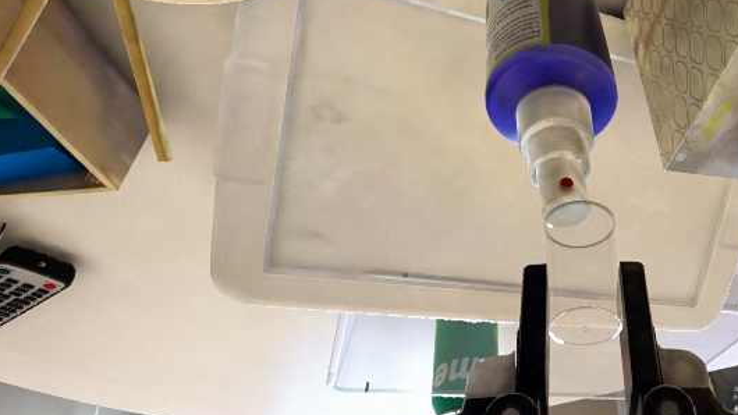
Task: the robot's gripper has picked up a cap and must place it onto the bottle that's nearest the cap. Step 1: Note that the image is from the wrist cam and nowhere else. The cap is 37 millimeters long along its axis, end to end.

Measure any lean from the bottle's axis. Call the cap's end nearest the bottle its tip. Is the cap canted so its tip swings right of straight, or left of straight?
Right
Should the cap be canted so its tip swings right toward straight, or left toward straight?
Left
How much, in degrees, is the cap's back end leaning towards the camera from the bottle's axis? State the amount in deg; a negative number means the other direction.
6
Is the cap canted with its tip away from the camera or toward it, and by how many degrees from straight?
Tip away from the camera, 6°
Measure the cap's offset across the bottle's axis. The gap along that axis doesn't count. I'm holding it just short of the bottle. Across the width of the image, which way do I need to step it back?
To the left.
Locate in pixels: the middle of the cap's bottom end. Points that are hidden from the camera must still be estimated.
(579, 225)
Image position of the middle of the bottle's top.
(566, 215)
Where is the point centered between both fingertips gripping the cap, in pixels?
(583, 278)
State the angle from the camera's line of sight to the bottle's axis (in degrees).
54
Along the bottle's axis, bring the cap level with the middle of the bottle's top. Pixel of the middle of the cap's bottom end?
(578, 215)
